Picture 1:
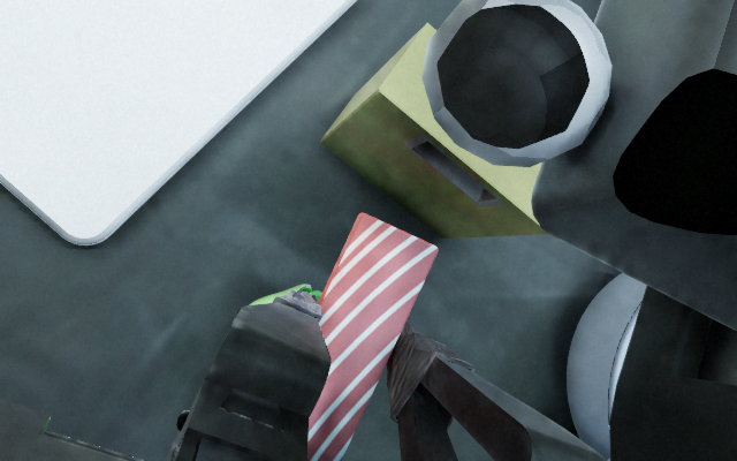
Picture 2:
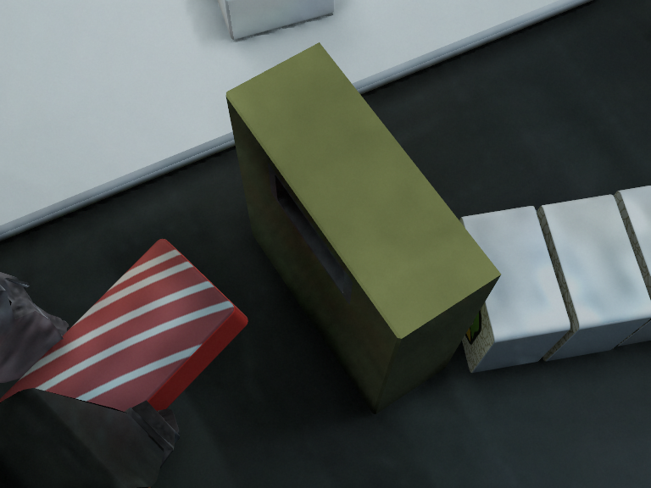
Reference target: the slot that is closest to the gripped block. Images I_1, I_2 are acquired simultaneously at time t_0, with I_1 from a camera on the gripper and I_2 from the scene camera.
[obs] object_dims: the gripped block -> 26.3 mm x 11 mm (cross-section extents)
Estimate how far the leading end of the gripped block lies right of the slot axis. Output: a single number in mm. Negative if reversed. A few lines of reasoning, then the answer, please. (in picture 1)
Leading end at (399, 229), slot at (453, 173)
Gap along the axis ≈ 25.2 mm
Pushed straight in, it lands at (442, 166)
Its miss has a component of 13.1 px left
Scale that way ≈ 3.12 px/mm
Offset = 13.1 / 3.12 = 4.2 mm
Answer: -4.2
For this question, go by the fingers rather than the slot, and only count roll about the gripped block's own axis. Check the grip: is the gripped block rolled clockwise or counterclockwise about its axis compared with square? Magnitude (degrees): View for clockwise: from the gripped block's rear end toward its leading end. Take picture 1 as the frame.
6° counterclockwise
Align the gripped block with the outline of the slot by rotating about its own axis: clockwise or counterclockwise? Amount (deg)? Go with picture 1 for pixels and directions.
7° clockwise
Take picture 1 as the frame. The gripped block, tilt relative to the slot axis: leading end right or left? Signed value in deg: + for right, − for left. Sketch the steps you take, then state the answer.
Leading end at (399, 229)
50 mm back along its center line: (332, 373)
If it were straight, that would be at (306, 365)
The difference has a component of 26.8 px right
At about 3.29 px/mm, that's 26.8 / 3.29 = 8.1 mm
Its rear end leans asin(8.1 / 50) = 9° that way, so its leading end points left
Answer: -9
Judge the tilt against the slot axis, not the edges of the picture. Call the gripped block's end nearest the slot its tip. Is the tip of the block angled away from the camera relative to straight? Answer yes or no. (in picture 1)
no
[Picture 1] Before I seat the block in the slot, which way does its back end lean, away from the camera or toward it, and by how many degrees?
Away from the camera, by 13 degrees.
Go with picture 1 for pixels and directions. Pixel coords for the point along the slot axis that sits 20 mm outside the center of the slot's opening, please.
(419, 223)
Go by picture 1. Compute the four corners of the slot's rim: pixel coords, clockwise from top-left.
(411, 148), (427, 140), (496, 198), (476, 202)
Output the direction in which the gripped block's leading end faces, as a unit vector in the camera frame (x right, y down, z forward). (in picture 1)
[0.42, -0.91, -0.02]
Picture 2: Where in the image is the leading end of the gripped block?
(206, 278)
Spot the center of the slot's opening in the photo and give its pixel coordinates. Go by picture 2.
(309, 234)
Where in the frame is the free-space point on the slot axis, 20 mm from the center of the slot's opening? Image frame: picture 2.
(234, 278)
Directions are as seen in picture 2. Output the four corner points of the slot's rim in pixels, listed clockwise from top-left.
(274, 174), (344, 273), (342, 293), (277, 199)
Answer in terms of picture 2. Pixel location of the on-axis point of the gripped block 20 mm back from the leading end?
(143, 342)
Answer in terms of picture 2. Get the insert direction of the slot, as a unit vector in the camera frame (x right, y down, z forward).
[0.84, -0.50, 0.22]
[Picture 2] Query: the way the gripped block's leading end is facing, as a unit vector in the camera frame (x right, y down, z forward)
[0.69, -0.72, 0.12]
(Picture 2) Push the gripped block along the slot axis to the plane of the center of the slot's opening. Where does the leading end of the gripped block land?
(299, 223)
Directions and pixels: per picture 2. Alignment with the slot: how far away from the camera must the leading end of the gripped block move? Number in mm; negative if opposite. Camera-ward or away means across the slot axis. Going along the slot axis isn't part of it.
-2.6
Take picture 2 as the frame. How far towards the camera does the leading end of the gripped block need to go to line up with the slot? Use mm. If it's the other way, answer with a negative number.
+2.6
